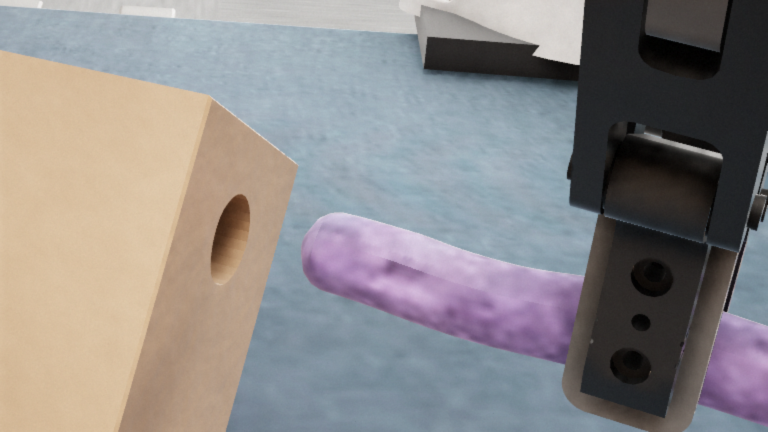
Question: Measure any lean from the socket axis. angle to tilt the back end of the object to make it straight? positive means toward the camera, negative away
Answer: -2°

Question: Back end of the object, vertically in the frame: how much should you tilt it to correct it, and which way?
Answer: 4°, up

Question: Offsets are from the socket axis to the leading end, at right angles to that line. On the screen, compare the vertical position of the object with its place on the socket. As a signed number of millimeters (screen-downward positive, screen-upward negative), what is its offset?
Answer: -3 mm
